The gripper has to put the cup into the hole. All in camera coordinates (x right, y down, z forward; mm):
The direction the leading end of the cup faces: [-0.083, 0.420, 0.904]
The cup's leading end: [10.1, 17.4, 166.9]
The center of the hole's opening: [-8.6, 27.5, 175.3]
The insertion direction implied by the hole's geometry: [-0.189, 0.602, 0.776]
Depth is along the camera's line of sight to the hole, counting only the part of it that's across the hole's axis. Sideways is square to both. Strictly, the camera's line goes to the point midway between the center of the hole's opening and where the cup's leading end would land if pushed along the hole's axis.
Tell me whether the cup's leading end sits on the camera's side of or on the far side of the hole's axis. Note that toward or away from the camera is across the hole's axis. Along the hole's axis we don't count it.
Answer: Far side
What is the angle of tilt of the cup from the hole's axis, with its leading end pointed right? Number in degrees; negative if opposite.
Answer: 1.6
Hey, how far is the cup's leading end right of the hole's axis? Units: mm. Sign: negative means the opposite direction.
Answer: 14.3
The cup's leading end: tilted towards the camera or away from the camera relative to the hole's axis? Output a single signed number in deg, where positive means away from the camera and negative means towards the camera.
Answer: 14.1
